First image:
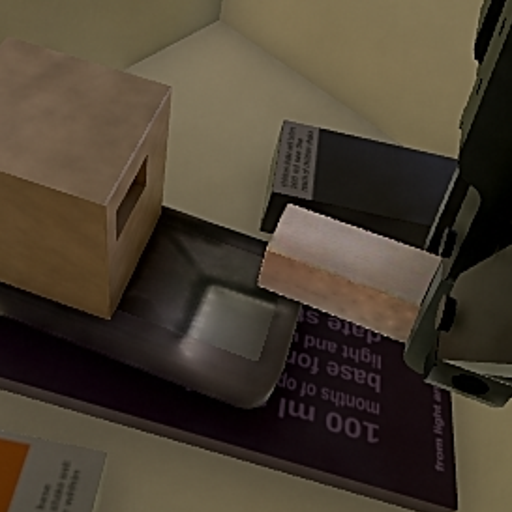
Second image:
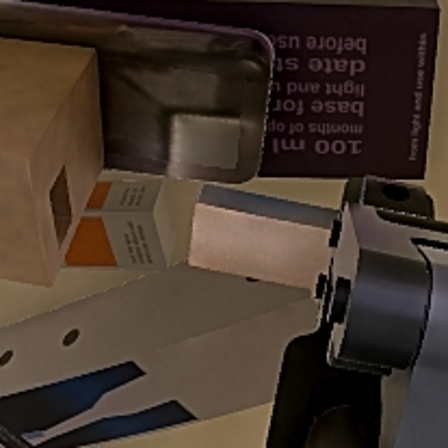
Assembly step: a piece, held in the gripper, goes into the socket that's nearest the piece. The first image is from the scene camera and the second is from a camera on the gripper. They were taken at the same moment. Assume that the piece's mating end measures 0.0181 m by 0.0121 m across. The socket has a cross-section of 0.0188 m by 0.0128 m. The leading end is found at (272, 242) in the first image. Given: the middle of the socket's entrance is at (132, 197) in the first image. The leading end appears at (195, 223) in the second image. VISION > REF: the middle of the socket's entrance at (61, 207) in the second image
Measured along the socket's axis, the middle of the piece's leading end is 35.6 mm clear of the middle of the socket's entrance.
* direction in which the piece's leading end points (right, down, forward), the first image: [-0.92, -0.31, 0.23]
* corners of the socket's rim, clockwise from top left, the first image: (147, 153), (146, 184), (116, 242), (115, 212)
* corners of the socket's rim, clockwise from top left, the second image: (64, 162), (72, 219), (59, 250), (48, 193)
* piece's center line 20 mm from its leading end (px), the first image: (355, 274)
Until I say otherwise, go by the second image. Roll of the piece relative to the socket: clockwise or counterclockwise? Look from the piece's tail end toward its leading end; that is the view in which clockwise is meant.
clockwise
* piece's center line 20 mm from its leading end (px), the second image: (274, 239)
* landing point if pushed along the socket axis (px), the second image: (61, 206)
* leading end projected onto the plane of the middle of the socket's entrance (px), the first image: (132, 196)
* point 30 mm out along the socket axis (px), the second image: (174, 221)
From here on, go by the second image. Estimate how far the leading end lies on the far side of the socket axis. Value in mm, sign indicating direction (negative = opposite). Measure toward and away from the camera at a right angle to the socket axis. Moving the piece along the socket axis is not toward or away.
0
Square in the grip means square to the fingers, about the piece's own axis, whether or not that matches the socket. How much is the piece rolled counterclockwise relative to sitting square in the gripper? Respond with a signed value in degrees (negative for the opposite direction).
-10
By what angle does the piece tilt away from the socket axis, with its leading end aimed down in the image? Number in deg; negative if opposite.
-7
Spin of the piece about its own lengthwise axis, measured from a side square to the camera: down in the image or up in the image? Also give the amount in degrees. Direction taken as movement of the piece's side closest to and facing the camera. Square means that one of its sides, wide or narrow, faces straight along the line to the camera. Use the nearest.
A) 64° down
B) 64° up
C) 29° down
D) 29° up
C
